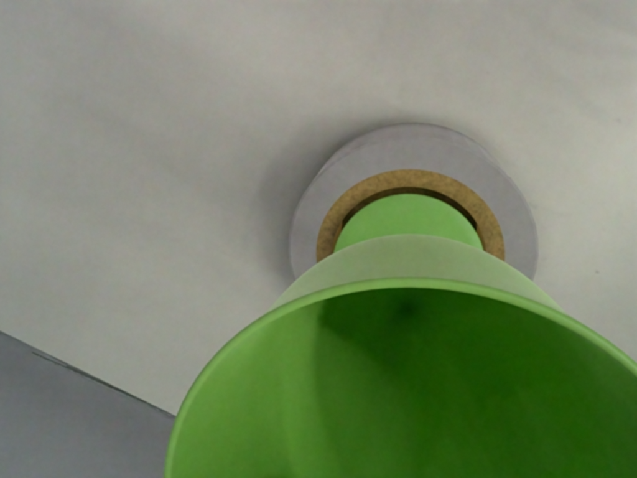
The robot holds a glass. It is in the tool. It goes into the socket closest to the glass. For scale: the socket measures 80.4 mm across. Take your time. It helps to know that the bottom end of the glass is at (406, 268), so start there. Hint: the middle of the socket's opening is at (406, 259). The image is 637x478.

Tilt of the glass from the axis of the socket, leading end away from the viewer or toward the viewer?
away

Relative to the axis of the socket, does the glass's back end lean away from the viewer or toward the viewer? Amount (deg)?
toward, 11.9 degrees
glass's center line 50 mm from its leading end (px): (407, 299)
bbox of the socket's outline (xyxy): [332, 186, 486, 324]
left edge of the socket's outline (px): (332, 257)
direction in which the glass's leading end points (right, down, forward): [0.18, -0.18, 0.97]
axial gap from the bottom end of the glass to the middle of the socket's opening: 11.6 mm
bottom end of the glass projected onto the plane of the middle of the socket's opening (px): (406, 258)
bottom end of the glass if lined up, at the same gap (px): (406, 269)
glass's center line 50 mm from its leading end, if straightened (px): (405, 322)
